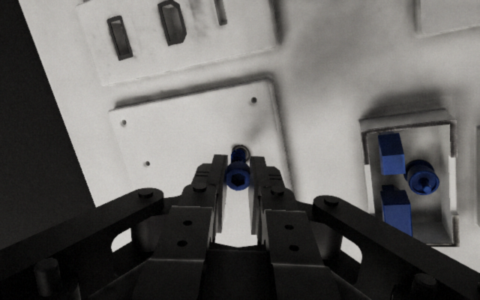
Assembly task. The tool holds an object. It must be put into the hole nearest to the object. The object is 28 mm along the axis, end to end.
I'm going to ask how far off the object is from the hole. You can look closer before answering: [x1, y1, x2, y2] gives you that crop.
[180, 120, 280, 220]
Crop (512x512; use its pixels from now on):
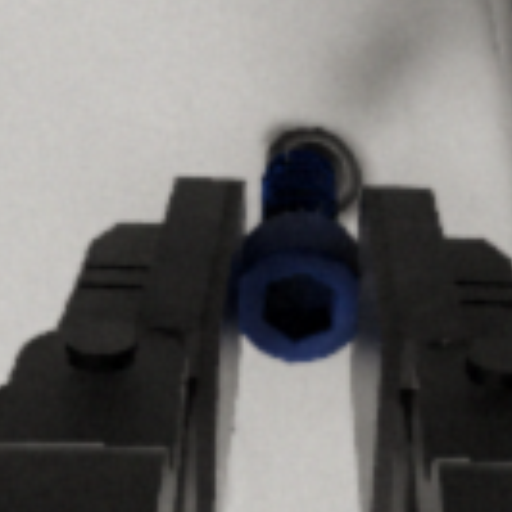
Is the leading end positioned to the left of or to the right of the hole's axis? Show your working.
Leading end at (299, 180), hole at (312, 173)
Gap along the axis ≈ 9.6 mm
Pushed straight in, it lands at (324, 151)
Its miss has a component of 12.4 px right
Scale that way ≈ 8.28 px/mm
Offset = 12.4 / 8.28 = 1.5 mm
So: Right
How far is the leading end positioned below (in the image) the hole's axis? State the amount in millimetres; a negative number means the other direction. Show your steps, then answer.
Leading end at (299, 180), hole at (312, 173)
Gap along the axis ≈ 9.6 mm
Pushed straight in, it lands at (324, 151)
Its miss has a component of 23.7 px toward the top of the picture
Scale that way ≈ 8.08 px/mm
Offset = 23.7 / 8.08 = 2.9 mm
So: -2.9
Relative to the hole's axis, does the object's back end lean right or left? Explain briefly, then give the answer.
Leading end at (299, 180)
20 mm back along its center line: (299, 266)
If it were straight, that would be at (237, 248)
The difference has a component of 59.1 px right
At about 9.63 px/mm, that's 59.1 / 9.63 = 6.1 mm
Its back end leans asin(6.1 / 20) = 18° that way, so its leading end points left
So: Right
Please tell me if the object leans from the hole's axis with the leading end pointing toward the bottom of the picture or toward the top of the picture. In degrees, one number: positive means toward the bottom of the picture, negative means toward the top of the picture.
-4
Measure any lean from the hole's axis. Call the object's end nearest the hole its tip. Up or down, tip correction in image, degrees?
Down 4°
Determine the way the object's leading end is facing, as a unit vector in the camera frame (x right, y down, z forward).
[-0.01, -0.41, 0.91]
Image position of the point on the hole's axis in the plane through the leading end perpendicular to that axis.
(286, 203)
